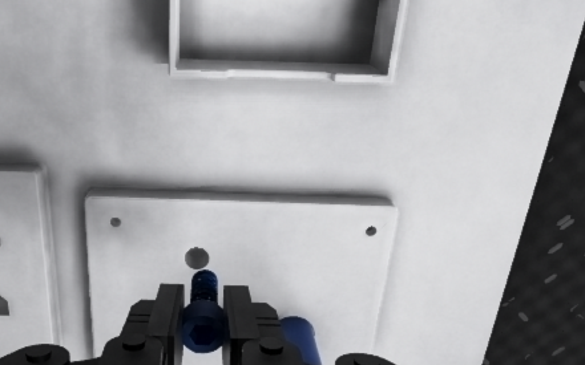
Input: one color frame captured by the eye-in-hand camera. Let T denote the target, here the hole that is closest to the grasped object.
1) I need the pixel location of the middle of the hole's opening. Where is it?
[196, 258]
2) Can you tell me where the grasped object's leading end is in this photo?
[204, 280]
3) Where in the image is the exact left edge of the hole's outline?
[184, 258]
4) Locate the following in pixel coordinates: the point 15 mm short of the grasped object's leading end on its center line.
[203, 307]
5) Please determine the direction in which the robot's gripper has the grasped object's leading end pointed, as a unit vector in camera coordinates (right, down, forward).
[0.03, -0.43, 0.90]
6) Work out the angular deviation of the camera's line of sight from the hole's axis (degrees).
28
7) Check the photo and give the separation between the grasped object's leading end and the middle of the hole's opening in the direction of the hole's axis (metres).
0.026
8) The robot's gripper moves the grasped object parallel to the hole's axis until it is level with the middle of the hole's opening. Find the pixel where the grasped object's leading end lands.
[205, 243]
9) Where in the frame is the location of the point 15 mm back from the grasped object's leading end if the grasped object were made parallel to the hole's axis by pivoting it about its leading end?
[204, 306]
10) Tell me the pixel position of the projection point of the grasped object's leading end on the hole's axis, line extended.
[195, 296]
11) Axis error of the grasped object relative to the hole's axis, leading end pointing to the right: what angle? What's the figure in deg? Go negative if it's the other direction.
0
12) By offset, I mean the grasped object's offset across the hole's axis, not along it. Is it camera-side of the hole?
Yes.
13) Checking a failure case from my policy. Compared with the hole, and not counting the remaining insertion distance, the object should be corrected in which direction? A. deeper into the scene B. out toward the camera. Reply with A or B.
A
